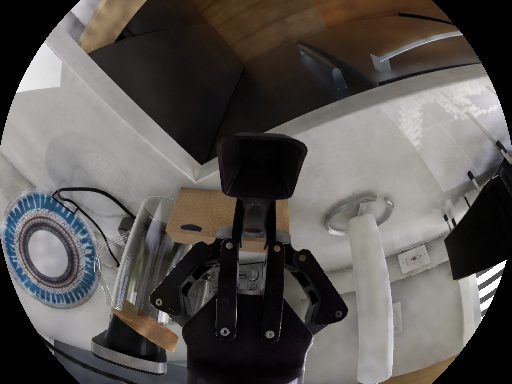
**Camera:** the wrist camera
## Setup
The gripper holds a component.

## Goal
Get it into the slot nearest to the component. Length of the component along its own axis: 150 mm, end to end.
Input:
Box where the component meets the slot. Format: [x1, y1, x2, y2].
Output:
[210, 160, 310, 260]
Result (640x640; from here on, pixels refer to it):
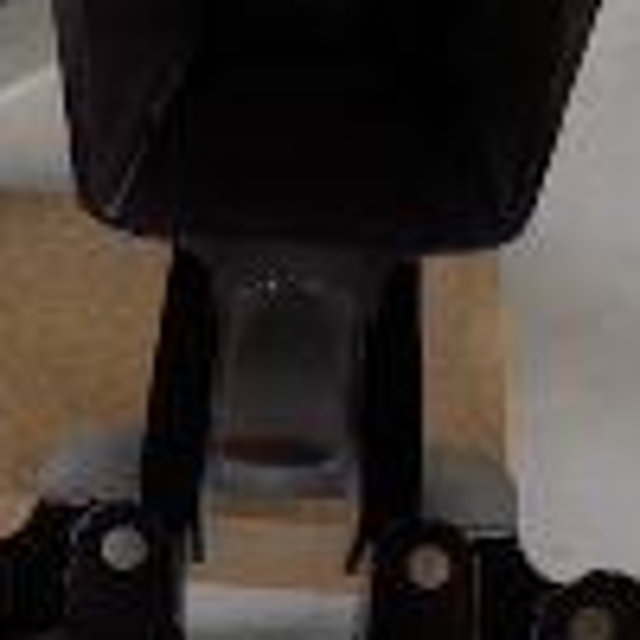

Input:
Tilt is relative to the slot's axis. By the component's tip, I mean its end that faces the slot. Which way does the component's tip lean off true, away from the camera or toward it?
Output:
Away

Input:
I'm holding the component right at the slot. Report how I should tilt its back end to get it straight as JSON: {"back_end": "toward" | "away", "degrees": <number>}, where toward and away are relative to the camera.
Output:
{"back_end": "away", "degrees": 8}

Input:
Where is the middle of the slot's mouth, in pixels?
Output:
[274, 473]

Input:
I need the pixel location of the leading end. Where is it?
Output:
[269, 460]

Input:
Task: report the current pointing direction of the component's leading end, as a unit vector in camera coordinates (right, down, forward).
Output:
[-0.04, 0.50, 0.87]

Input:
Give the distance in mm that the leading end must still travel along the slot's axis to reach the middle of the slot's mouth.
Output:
Can't tell exactly from this far: roughly 0 to 9 mm. A closer look would help.

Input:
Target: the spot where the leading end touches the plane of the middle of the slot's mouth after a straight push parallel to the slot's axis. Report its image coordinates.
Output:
[268, 472]

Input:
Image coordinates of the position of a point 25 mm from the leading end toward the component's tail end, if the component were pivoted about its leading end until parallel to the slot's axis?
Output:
[275, 396]
